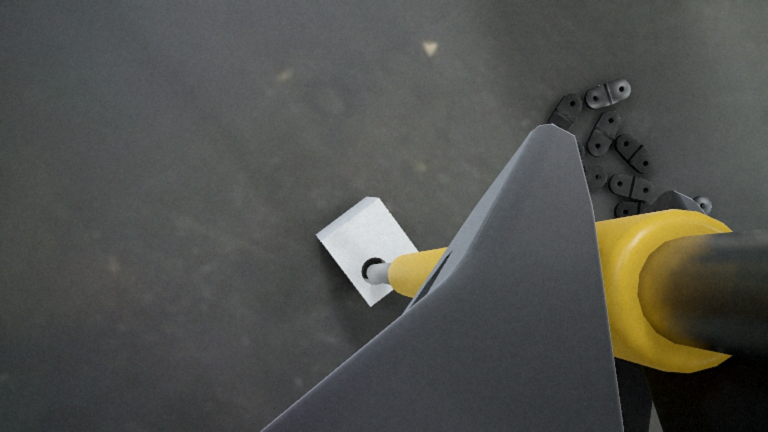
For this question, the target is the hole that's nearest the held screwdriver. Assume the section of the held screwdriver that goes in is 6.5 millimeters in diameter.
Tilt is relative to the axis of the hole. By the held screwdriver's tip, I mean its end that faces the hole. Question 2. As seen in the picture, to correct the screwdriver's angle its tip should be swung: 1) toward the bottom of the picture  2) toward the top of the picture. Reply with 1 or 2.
2
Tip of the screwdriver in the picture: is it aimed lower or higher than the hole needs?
lower
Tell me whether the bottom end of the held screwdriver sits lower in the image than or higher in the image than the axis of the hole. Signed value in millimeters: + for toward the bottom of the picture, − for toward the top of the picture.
0
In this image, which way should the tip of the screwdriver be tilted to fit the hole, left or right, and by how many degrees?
Left, 3 degrees
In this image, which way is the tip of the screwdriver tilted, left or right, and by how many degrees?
Right, 3 degrees
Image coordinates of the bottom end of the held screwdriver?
[375, 272]
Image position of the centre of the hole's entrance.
[375, 271]
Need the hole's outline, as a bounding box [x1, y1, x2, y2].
[361, 257, 388, 284]
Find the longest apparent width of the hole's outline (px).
28
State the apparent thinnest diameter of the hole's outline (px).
27
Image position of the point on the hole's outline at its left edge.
[361, 271]
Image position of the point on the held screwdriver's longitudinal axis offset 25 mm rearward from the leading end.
[381, 273]
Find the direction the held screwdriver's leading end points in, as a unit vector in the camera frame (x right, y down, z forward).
[-0.10, 0.08, 0.99]
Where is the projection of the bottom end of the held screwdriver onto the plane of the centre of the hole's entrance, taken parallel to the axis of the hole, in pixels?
[374, 272]
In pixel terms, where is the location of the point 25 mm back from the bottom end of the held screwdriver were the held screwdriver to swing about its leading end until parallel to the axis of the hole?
[384, 281]
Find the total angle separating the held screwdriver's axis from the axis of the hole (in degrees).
7
